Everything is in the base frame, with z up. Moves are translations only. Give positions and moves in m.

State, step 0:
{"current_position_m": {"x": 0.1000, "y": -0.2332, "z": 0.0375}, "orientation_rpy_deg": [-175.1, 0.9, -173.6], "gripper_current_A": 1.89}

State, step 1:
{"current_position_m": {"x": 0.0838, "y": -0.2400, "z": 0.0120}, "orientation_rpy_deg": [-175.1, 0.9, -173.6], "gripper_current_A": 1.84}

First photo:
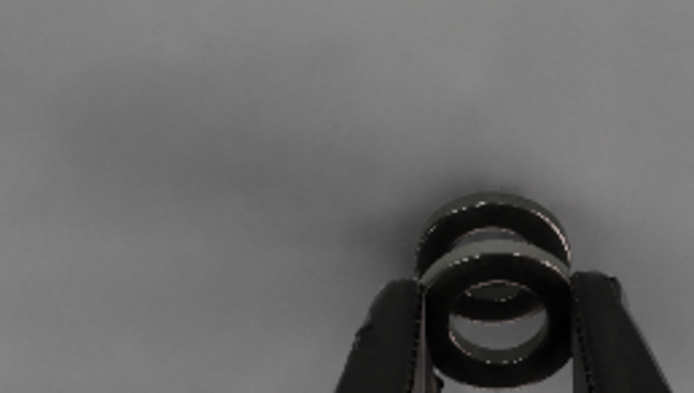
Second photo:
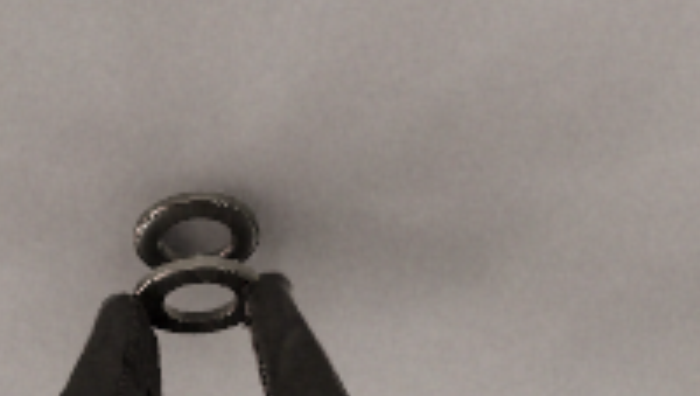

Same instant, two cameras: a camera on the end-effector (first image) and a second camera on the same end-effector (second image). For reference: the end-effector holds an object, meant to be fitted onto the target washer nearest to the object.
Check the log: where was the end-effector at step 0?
{"x": 0.1000, "y": -0.2332, "z": 0.0375}
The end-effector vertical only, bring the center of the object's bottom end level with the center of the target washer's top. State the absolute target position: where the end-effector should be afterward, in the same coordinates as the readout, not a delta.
{"x": 0.0838, "y": -0.2400, "z": 0.0042}
